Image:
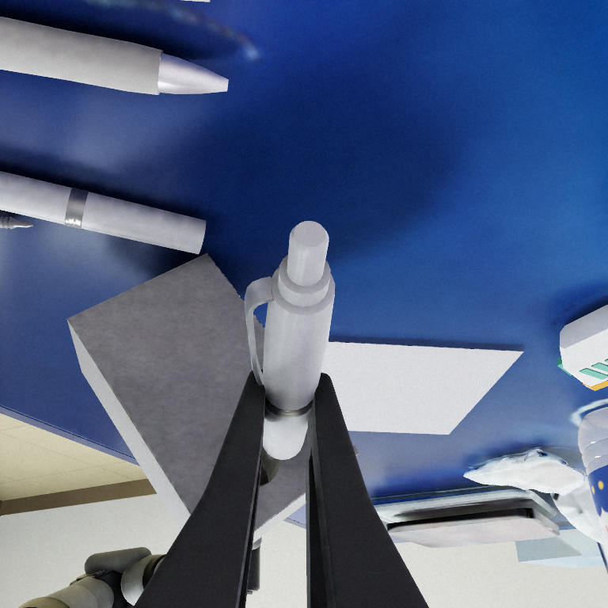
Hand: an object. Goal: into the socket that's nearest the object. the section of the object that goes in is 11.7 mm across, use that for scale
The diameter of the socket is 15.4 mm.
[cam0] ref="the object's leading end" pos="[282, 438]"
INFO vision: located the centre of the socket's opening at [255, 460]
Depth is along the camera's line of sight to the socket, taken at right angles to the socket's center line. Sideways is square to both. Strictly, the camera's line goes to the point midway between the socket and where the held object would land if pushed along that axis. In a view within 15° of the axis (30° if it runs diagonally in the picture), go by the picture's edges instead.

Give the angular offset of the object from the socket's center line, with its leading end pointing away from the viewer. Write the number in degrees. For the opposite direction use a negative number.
+6
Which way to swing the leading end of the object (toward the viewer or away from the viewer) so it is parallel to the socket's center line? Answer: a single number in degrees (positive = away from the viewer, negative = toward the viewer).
-6
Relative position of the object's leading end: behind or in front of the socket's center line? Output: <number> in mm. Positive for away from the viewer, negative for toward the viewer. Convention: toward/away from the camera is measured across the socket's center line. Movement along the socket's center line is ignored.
+2
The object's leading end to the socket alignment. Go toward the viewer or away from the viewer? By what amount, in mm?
2 mm toward
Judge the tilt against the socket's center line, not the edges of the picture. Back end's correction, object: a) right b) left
a
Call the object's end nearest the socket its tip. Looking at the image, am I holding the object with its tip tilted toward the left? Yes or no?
No
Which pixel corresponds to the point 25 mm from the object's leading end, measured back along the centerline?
[285, 409]
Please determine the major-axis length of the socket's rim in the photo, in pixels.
52
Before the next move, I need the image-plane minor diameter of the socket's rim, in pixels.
50
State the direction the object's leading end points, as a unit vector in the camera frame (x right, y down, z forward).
[-0.06, 0.47, 0.88]
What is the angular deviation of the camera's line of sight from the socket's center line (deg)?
18
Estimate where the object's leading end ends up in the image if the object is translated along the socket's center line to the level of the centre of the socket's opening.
[271, 460]
